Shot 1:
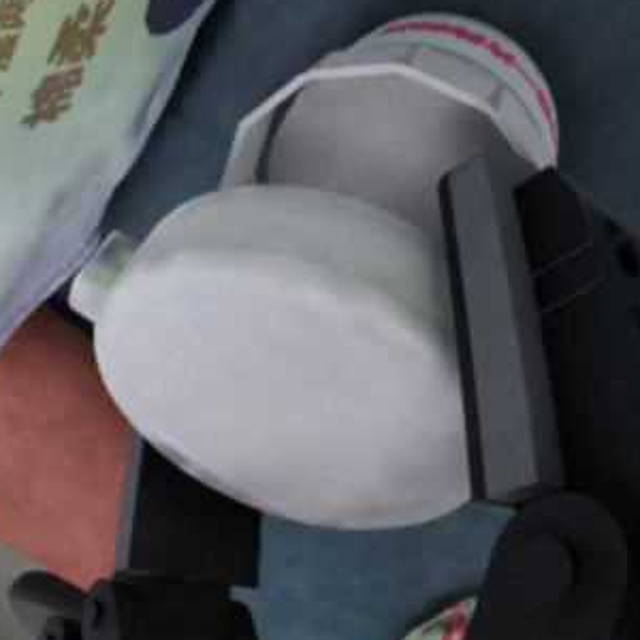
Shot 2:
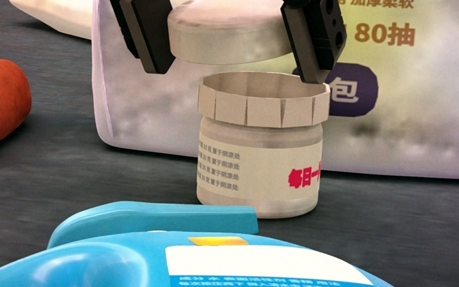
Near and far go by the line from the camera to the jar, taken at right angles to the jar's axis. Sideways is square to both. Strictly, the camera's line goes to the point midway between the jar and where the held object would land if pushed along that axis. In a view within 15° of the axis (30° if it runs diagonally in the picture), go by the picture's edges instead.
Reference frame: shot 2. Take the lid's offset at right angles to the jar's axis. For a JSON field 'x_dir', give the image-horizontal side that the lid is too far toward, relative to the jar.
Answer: left

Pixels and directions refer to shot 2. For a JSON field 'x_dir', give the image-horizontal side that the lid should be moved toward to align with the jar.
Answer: right

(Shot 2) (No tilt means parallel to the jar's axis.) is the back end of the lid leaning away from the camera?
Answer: no

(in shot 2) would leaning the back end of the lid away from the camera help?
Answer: yes

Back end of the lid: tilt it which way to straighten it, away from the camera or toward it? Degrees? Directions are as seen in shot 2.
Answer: Away from the camera, 6°

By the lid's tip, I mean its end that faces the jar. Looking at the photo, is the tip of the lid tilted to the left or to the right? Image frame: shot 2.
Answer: To the right.

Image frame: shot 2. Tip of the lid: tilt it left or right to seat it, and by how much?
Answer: Left by 9°

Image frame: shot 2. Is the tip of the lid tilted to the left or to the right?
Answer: The tip is tilted to the right.
